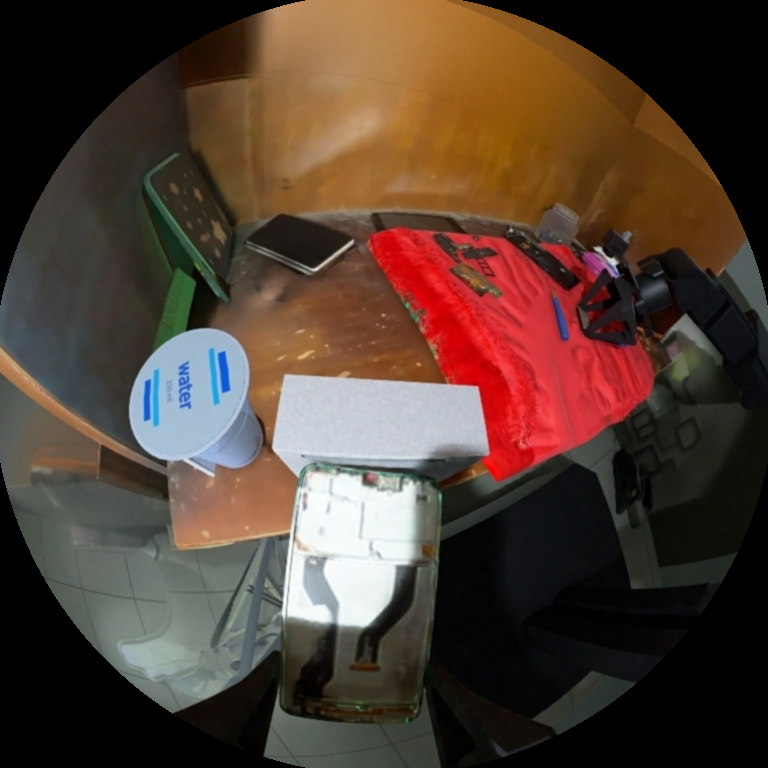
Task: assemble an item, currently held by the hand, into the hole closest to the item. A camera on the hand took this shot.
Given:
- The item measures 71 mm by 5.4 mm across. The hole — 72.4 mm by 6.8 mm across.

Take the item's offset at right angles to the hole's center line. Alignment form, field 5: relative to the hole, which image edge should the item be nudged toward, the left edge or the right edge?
Right edge
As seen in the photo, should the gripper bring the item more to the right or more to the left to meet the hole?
It should bring it more to the right.
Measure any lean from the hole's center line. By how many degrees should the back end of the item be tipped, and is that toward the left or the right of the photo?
5.2°, toward the right.
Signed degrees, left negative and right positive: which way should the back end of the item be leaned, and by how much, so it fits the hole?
+5.2°
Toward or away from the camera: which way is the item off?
Away from the camera
